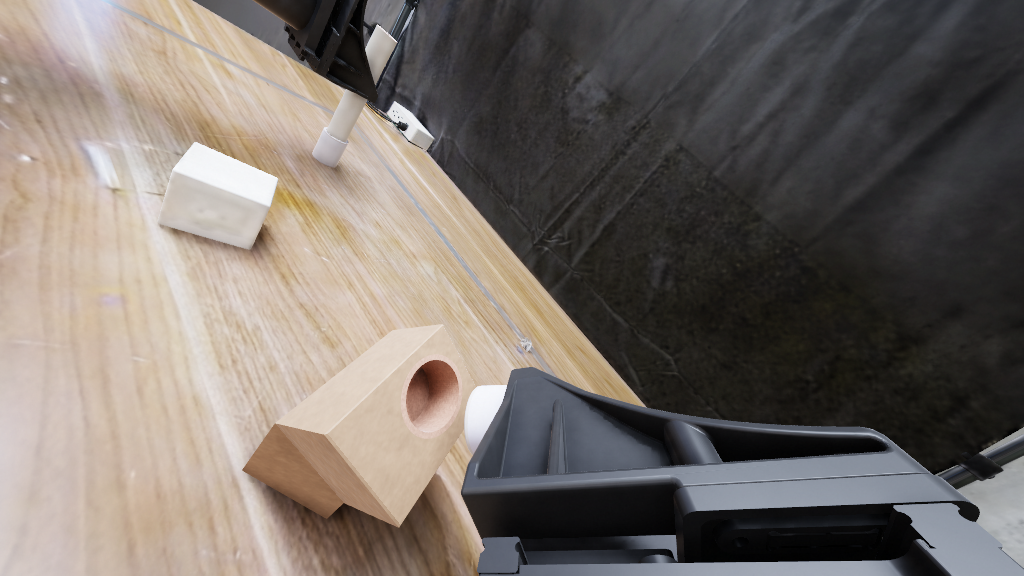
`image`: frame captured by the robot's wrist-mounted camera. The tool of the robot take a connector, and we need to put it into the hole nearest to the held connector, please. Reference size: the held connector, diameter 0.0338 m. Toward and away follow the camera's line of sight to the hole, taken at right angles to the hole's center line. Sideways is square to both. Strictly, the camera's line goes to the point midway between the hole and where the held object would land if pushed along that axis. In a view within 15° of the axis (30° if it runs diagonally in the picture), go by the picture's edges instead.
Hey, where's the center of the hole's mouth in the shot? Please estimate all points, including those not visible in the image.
(434, 394)
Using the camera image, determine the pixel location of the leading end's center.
(478, 419)
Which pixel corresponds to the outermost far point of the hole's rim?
(458, 397)
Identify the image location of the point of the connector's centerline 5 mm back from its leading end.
(487, 420)
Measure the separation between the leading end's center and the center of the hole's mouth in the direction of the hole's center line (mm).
23.5 mm
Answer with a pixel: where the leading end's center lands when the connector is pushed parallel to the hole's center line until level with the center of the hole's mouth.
(446, 416)
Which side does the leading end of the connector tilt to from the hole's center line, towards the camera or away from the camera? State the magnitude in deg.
towards, 15°
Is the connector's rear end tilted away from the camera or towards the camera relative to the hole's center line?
away
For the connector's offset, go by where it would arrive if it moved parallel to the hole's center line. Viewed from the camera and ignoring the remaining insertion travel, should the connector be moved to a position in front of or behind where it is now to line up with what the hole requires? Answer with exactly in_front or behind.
in_front
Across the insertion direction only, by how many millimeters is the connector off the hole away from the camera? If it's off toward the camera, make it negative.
+11.2 mm
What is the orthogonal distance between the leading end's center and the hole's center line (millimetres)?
15.3 mm
